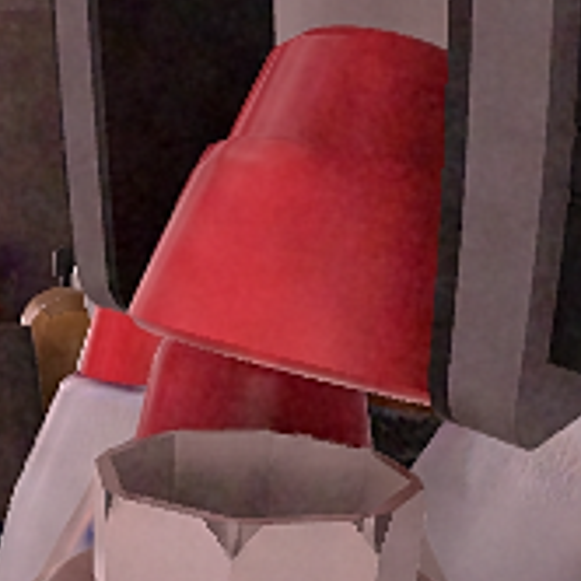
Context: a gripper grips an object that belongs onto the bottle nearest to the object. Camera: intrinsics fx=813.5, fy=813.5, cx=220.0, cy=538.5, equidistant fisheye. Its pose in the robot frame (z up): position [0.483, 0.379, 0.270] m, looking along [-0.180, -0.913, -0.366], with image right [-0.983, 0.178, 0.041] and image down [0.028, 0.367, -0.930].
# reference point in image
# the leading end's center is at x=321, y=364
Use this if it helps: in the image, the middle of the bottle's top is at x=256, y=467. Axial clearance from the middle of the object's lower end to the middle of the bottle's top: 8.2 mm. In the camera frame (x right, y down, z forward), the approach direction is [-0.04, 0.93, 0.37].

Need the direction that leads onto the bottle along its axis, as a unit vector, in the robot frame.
[0.00, 0.00, -1.00]
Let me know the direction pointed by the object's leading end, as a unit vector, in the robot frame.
[0.19, 0.03, -0.98]
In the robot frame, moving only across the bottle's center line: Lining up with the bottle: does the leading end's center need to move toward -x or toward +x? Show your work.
Move to the right ≈ -5.0 mm, along [-0.96, 0.27, 0.00]
Move further from the camera ≈ -5.8 mm, along [-0.27, -0.96, 0.00]
x: -5.0 × -0.96 + -5.8 × -0.27 = 6.4 mm
So: +x
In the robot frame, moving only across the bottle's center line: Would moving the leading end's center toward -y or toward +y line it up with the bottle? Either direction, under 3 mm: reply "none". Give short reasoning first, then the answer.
Move to the right ≈ -5.0 mm, along [-0.96, 0.27, 0.00]
Move further from the camera ≈ -5.8 mm, along [-0.27, -0.96, 0.00]
y: -5.0 × 0.27 + -5.8 × -0.96 = 4.2 mm
So: +y
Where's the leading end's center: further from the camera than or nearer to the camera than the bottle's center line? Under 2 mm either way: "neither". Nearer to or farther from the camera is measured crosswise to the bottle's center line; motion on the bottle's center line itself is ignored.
Further
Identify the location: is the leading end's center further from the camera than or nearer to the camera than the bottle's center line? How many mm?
Further, 5.8 mm
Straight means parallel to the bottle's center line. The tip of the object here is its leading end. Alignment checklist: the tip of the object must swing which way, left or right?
right
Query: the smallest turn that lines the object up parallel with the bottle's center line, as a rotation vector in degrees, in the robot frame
[-2, 11, 0]
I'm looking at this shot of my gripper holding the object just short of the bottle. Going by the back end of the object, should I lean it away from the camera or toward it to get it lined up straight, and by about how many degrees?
Toward the camera, 5°
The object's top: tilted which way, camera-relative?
Away from the camera.
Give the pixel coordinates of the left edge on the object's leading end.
x=129, y=320
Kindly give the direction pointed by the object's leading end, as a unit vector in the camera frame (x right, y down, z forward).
[-0.22, 0.93, 0.30]
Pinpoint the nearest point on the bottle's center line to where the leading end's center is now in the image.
x=261, y=370
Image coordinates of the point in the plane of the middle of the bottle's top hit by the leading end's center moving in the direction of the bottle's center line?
x=314, y=453
